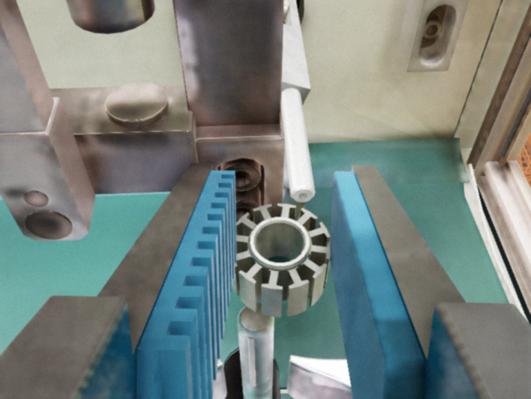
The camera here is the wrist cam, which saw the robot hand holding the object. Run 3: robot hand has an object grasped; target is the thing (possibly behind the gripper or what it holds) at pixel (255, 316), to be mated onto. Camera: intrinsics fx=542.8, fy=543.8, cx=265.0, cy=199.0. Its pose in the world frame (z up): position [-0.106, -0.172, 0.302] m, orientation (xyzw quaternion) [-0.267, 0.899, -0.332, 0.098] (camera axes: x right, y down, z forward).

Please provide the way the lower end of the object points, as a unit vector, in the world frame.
[0.01, -0.02, -1.00]
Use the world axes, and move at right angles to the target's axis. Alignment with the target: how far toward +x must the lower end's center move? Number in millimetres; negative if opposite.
+2.6
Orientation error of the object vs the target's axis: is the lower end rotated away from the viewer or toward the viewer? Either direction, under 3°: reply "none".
none
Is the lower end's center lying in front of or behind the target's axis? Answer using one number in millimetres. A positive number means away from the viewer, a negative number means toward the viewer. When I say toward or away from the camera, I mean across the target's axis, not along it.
+2.1
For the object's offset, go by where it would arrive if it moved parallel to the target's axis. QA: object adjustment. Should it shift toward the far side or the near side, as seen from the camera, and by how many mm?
Near side, 2.1 mm
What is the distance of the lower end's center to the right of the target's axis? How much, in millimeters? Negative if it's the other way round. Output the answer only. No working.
+4.4
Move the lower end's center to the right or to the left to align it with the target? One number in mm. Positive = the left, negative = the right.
+4.4
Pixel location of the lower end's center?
(278,276)
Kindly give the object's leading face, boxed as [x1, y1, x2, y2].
[231, 237, 326, 319]
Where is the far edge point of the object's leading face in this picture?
(278,237)
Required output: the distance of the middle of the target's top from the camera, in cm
11.0 cm
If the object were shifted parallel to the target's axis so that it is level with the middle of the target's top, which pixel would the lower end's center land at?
(277,307)
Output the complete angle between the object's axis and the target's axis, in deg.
1°
